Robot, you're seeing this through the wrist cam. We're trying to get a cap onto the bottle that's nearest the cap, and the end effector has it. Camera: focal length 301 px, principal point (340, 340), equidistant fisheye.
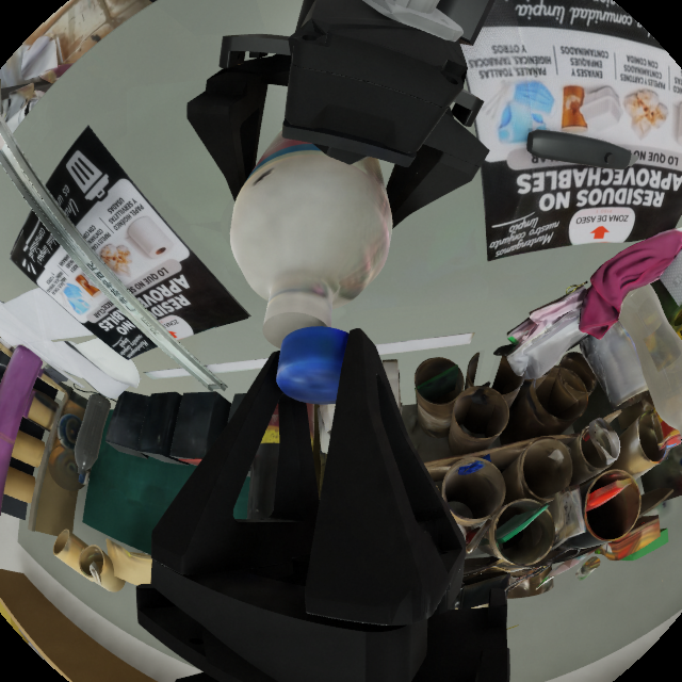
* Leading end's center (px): (321, 350)
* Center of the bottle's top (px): (296, 334)
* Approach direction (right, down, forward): [0.01, -0.82, 0.57]
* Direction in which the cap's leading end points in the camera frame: [0.02, -0.83, 0.55]
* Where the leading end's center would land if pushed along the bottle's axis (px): (322, 340)
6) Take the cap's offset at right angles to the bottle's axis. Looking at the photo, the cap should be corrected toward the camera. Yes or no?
Yes
